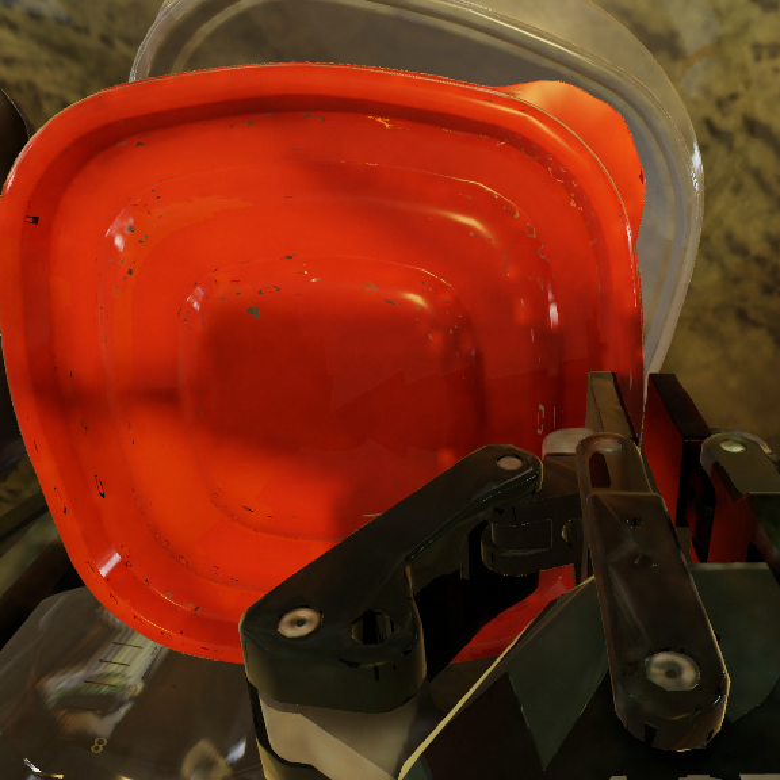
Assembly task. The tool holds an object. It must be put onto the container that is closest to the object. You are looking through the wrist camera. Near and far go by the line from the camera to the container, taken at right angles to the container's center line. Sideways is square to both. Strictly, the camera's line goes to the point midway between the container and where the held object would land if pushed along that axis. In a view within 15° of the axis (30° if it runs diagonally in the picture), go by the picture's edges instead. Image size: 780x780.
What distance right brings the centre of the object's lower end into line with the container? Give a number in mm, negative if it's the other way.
1
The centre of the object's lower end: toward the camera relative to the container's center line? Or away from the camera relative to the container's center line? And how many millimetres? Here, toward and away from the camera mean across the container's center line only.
21 mm away
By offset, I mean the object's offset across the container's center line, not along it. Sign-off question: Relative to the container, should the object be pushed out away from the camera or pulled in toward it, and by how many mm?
In toward the camera, 21 mm
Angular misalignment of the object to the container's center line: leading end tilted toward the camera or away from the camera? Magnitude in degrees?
6 degrees away
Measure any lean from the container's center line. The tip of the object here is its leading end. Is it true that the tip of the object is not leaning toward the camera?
Yes
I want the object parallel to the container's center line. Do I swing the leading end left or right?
left
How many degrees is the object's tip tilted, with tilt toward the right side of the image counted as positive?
3°
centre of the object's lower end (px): [351, 392]
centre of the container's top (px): [397, 305]
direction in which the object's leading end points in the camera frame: [-0.02, -0.31, 0.95]
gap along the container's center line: 19 mm
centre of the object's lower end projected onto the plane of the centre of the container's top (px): [364, 364]
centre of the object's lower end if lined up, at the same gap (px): [386, 327]
